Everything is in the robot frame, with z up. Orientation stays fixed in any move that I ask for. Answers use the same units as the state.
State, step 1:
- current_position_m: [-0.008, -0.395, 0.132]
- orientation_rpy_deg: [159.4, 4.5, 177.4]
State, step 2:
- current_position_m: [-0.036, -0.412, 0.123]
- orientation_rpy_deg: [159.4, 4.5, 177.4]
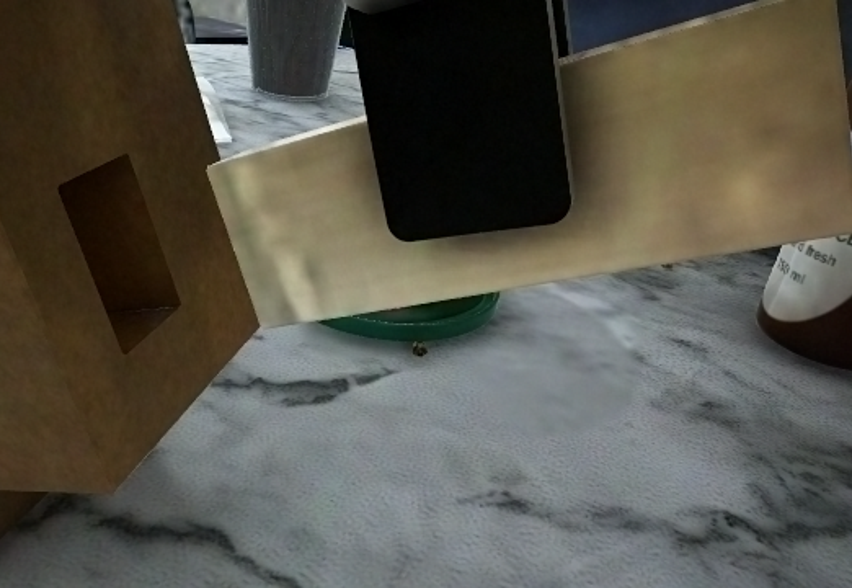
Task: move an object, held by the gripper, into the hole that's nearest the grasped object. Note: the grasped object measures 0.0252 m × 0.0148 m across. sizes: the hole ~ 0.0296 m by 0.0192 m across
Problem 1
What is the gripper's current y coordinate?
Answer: -0.412 m
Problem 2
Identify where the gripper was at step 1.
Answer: [-0.008, -0.395, 0.132]
